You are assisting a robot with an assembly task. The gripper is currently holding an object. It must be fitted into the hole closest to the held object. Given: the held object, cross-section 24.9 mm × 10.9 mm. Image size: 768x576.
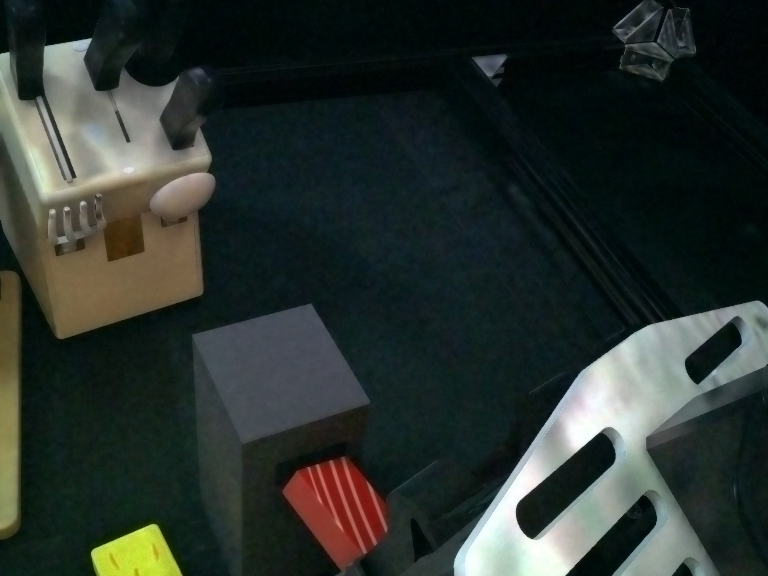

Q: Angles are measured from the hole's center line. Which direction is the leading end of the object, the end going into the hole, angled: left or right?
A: left
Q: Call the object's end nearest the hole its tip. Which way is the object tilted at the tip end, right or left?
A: Left
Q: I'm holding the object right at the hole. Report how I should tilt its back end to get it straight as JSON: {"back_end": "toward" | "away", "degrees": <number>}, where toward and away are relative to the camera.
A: {"back_end": "toward", "degrees": 10.5}
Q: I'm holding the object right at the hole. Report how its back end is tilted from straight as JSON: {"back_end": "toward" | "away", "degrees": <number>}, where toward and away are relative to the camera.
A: {"back_end": "away", "degrees": 10.5}
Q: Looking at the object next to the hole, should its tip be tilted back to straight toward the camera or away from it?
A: Its tip should be tilted back away from the camera.
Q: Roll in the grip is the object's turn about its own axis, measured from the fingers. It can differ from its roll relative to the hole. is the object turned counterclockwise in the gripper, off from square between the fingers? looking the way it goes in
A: no
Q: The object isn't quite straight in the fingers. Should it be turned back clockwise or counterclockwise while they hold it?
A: It should be turned back counterclockwise, 12.7 degrees.
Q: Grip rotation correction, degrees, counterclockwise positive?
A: +12.7°
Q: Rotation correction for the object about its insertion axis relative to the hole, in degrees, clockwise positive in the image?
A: -27.0
